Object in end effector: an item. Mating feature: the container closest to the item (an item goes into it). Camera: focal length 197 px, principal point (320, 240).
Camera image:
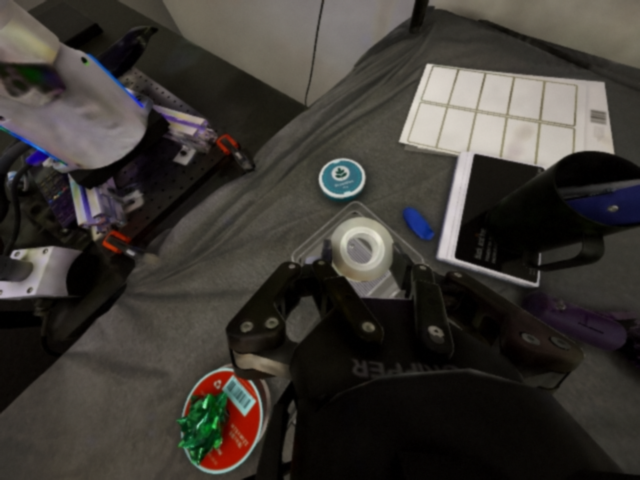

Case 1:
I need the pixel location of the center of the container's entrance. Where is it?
(355, 259)
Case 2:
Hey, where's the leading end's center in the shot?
(357, 251)
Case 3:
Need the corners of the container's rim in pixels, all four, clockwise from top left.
(290, 256), (355, 199), (426, 261), (355, 332)
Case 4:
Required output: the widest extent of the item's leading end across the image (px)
60 px
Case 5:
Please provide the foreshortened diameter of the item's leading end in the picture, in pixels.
57 px
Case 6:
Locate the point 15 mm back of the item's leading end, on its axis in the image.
(361, 248)
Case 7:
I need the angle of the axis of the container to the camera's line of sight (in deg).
13.8 deg
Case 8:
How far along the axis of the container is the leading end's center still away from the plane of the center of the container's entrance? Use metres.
Unclear when looking along the axis: about 0.0060 to 0.0280 m. A side view would help.
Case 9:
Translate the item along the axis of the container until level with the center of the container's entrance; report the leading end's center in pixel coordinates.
(356, 257)
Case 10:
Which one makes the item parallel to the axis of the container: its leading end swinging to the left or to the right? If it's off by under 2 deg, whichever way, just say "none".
Right
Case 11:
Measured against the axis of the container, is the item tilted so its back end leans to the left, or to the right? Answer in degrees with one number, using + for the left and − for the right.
-5.1
